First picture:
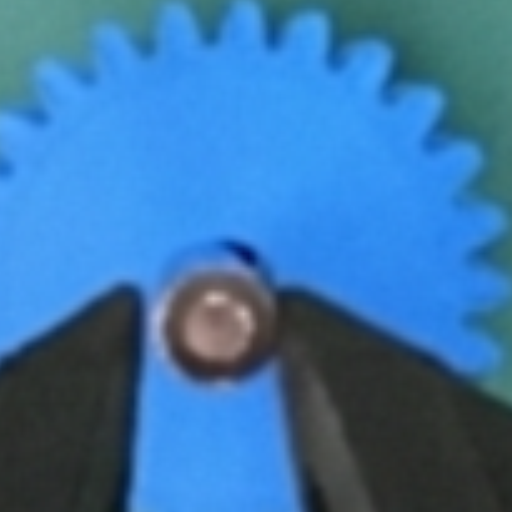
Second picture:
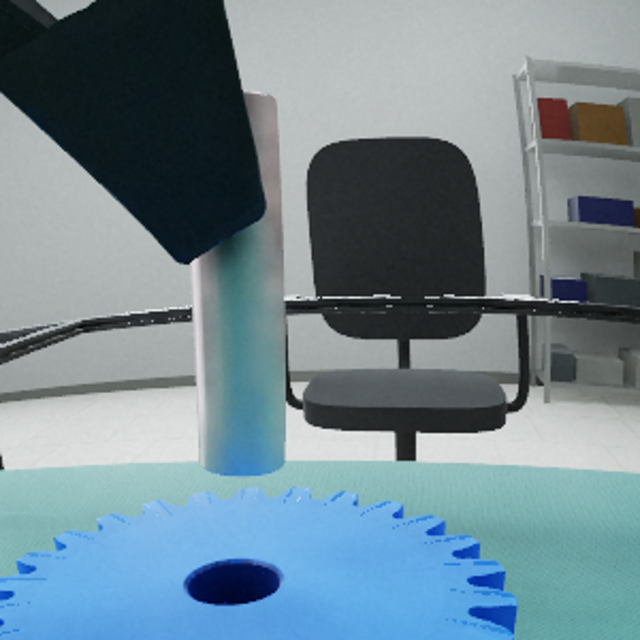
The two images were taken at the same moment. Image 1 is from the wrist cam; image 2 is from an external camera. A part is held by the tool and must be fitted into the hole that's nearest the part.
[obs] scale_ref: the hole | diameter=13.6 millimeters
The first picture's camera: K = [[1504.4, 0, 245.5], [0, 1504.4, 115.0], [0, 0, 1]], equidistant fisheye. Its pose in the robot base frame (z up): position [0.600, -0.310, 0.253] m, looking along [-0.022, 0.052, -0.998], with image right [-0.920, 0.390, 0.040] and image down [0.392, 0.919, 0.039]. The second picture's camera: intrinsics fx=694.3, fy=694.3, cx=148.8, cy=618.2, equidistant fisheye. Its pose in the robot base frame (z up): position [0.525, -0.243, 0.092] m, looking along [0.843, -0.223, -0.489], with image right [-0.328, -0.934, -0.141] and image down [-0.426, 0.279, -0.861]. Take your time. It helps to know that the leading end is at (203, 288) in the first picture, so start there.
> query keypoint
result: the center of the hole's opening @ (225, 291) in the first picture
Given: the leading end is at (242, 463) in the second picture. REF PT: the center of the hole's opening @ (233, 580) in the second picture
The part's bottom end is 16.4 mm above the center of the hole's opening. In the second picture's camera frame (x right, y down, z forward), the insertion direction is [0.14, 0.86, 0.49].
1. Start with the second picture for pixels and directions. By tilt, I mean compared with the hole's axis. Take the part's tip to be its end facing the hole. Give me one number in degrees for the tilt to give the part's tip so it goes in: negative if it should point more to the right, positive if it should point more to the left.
-5°
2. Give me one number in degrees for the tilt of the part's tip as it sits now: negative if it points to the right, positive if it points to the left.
+5°
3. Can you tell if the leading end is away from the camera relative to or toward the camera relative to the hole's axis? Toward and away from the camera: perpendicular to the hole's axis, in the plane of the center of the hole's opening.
Away
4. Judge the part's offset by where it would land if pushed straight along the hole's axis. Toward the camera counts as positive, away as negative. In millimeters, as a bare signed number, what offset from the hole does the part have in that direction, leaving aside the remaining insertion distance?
-3.3
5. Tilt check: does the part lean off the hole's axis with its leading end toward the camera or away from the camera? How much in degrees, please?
1° away
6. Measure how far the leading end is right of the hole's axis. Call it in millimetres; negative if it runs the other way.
+2.8
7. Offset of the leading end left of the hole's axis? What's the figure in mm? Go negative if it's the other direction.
-2.8
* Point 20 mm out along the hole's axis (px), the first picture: (229, 315)
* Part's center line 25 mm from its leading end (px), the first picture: (209, 305)
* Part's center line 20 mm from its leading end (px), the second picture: (239, 321)
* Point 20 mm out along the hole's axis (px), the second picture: (219, 447)
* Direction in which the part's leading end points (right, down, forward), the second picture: [0.06, 0.86, 0.51]
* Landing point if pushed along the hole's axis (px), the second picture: (251, 568)
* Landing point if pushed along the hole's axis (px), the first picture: (202, 270)
